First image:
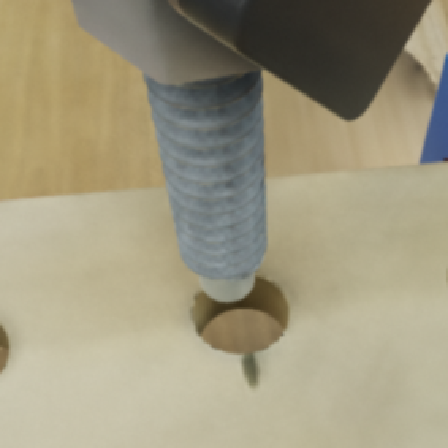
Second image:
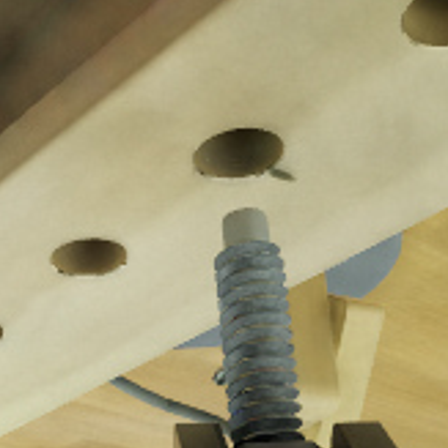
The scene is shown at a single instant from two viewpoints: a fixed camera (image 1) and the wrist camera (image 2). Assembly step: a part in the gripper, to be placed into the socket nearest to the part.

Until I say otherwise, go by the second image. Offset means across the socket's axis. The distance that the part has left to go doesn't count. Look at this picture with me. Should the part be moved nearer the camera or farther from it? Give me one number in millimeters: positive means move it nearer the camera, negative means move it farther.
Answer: +2 mm
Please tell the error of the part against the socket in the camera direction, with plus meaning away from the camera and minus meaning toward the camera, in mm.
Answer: +2 mm
